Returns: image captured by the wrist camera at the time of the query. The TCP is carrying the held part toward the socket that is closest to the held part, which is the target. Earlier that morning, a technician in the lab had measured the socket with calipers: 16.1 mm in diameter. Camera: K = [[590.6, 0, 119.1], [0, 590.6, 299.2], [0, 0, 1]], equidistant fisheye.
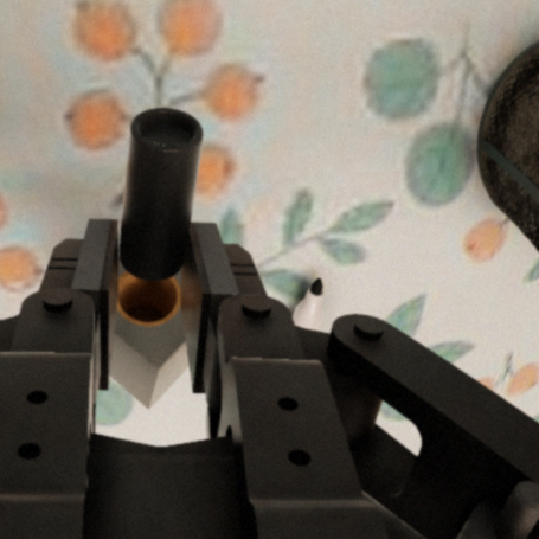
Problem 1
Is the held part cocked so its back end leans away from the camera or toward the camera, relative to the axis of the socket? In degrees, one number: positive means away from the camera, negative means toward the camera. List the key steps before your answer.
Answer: If it were straight, the held part would be seen about 31° from end-on
It's seen about 42° from end-on
Its back end leans 42 - 31 = 11° away from the camera, so its leading end points toward the camera
Final answer: +11
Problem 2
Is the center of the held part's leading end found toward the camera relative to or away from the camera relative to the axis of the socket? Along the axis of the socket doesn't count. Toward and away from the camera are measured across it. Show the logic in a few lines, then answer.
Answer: Leading end at [151, 256], socket at [147, 295]
Gap along the axis ≈ 23.4 mm
Pushed straight in, it lands at [145, 301]
Its miss has a component of 6.5 px toward the camera
Scale that way ≈ 3.3 px/mm
Offset = 6.5 / 3.3 = 2.0 mm
Final answer: Toward
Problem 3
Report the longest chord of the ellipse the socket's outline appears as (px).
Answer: 59 px
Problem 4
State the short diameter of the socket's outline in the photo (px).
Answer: 52 px
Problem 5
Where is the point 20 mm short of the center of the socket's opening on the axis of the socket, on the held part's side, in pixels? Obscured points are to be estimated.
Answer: [152, 256]
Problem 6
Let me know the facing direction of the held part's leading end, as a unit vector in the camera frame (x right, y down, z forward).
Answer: [-0.04, 0.60, 0.80]
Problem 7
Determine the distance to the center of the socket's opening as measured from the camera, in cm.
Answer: 16.0 cm
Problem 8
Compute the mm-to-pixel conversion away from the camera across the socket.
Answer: 3.3
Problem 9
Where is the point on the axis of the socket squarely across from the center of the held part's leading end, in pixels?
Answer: [153, 249]
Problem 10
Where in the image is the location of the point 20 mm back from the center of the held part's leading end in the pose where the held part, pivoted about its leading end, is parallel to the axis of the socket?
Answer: [158, 206]
